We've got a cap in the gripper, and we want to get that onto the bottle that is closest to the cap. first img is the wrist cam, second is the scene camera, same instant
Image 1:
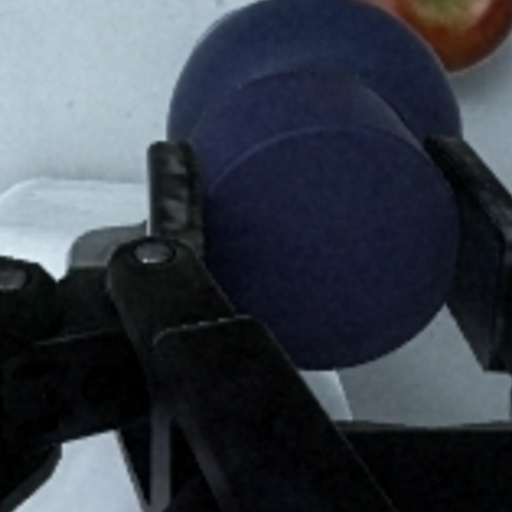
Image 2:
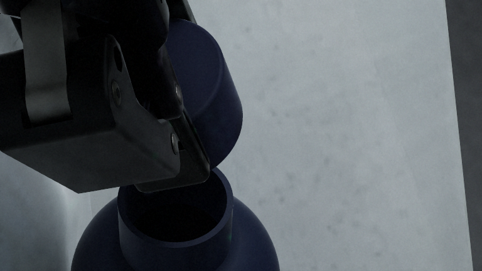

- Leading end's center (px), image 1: (295, 181)
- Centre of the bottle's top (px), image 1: (335, 163)
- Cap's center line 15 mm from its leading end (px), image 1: (310, 218)
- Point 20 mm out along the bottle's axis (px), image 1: (349, 179)
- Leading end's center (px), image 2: (175, 126)
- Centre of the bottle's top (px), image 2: (175, 199)
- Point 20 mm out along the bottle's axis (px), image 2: (175, 160)
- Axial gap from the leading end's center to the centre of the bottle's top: 24 mm
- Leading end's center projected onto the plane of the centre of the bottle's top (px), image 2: (175, 173)
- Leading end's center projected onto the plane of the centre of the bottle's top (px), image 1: (284, 161)
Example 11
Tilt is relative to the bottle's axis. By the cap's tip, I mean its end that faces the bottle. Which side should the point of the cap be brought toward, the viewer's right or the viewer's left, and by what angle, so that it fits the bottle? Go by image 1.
The viewer's right, 4.7°
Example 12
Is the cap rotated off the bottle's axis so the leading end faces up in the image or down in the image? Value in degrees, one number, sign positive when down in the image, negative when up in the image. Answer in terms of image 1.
-14.5
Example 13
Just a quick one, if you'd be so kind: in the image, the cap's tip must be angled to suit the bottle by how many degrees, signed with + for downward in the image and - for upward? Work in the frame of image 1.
+14.5°
